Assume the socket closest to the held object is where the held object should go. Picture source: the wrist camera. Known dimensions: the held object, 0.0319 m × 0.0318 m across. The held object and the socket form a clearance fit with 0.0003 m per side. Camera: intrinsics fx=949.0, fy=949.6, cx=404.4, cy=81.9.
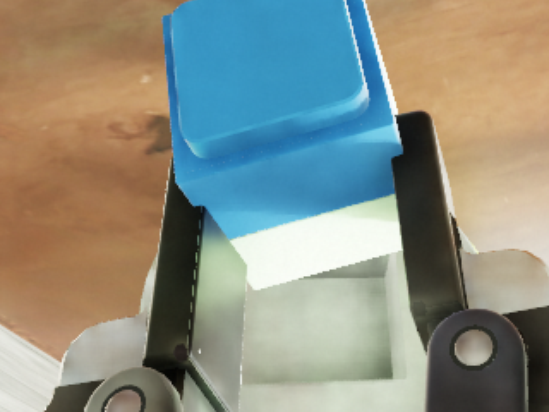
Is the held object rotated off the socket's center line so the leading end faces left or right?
right

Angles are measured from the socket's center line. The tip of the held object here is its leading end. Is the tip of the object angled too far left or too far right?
Too far right

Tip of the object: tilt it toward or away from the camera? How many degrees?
Toward, 6.5°

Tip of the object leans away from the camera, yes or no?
Yes

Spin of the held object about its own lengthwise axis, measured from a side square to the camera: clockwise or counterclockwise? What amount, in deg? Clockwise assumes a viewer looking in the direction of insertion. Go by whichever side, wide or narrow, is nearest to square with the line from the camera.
12.1° clockwise

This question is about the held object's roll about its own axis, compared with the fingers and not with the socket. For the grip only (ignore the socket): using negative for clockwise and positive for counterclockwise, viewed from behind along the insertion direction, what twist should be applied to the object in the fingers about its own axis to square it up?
-5.9°

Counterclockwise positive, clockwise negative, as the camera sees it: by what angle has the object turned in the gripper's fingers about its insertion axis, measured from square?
5.9°

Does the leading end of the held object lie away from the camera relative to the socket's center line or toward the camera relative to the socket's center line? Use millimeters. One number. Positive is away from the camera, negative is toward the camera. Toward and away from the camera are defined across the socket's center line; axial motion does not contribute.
6

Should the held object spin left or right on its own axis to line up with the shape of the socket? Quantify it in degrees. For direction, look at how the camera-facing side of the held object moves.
7.2° left

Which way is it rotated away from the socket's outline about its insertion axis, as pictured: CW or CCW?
CCW

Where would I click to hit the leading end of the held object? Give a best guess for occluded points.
(327, 188)

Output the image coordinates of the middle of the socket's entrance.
(322, 305)

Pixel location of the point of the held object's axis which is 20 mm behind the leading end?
(300, 130)

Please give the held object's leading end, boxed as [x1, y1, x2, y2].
[233, 96, 431, 291]

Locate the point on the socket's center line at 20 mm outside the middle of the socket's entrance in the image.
(328, 256)

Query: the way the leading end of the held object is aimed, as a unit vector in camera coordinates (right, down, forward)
[0.16, 0.57, 0.81]

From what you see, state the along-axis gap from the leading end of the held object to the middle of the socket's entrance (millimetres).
34

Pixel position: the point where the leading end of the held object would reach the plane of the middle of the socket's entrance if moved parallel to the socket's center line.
(316, 280)

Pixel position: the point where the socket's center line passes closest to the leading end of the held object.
(333, 215)

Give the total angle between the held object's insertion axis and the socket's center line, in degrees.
17.2
